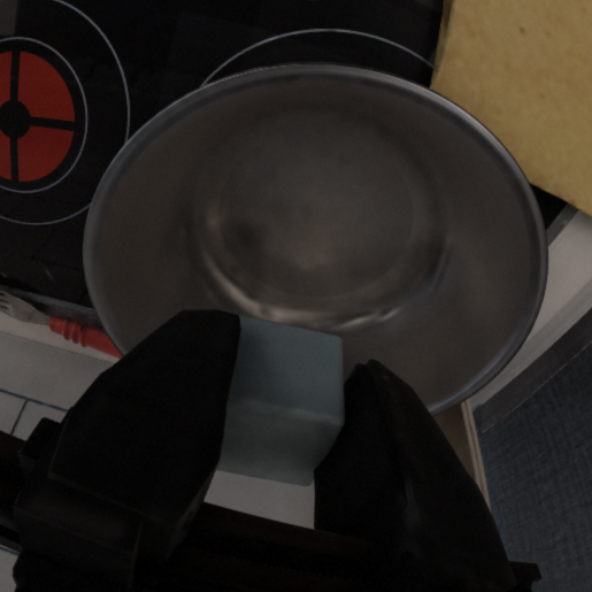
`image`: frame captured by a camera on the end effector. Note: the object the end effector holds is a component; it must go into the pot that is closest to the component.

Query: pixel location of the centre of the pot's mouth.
[315, 318]

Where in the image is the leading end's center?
[278, 363]

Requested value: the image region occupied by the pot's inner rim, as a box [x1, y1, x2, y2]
[94, 83, 537, 435]

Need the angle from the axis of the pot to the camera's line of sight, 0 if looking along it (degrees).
43°

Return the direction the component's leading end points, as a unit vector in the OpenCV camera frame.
[0.10, -0.72, 0.69]

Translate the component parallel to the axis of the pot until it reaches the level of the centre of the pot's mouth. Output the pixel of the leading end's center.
[282, 325]

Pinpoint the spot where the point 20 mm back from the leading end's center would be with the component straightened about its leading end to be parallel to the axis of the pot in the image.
[270, 438]

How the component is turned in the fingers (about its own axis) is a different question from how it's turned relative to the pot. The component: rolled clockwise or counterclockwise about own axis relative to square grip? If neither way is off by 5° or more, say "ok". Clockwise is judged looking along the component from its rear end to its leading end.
Counterclockwise

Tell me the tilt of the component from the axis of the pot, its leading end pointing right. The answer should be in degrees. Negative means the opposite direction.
1

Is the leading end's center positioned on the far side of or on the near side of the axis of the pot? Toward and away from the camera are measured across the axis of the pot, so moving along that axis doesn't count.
Far side

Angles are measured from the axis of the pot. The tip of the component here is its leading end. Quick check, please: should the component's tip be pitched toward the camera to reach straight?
Yes

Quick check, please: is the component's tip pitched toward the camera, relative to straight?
No
